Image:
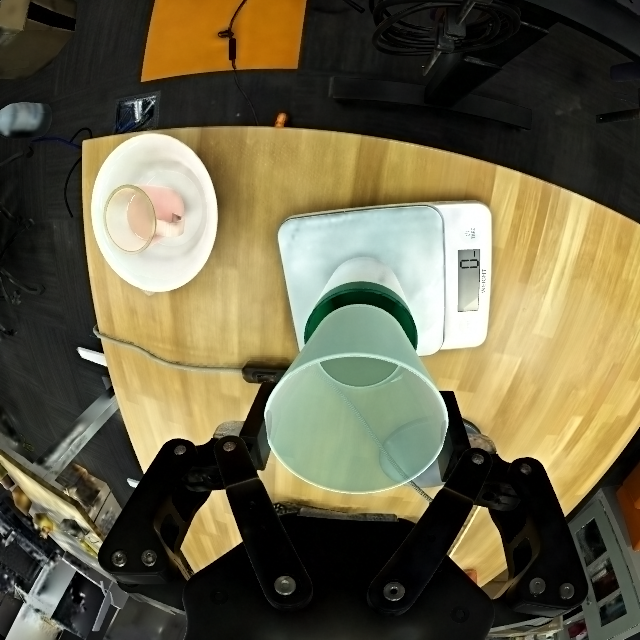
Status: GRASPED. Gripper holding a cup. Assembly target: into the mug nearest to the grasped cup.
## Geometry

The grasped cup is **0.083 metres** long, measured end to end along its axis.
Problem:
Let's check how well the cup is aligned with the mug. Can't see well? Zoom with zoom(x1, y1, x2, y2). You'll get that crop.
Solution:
zoom(200, 240, 510, 550)
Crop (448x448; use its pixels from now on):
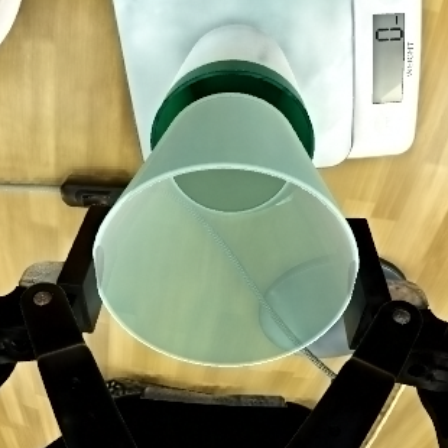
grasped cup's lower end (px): (230, 155)
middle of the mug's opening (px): (232, 148)
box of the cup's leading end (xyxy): [164, 91, 298, 212]
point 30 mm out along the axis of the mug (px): (229, 186)
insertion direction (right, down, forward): [0.14, -0.43, 0.89]
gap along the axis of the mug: 8.0 mm
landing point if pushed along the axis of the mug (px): (231, 146)
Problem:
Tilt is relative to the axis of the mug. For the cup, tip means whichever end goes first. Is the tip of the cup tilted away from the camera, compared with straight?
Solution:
Yes
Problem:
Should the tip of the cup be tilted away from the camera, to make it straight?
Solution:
No
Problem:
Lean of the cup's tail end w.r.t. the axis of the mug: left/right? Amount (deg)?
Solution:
1° right
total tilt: 4°
